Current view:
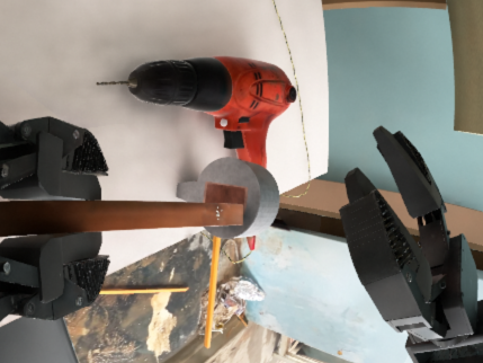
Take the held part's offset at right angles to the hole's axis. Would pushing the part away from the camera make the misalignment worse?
No
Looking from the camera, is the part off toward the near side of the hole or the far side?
Near side
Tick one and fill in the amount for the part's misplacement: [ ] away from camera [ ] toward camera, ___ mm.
Toward camera, 6.9 mm
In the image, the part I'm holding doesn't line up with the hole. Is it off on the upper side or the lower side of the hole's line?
lower
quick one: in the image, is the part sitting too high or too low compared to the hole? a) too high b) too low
b
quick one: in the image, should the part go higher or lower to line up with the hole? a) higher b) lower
a
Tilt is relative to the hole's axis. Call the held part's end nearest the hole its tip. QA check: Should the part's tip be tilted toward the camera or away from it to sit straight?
The tip should be tilted 5° away from the camera.
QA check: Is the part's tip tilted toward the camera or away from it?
The tip is tilted 5° toward the camera.
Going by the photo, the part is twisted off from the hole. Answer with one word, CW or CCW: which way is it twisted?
CCW
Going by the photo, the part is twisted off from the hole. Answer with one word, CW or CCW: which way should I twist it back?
CW
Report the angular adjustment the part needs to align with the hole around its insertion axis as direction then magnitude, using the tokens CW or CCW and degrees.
CW 8
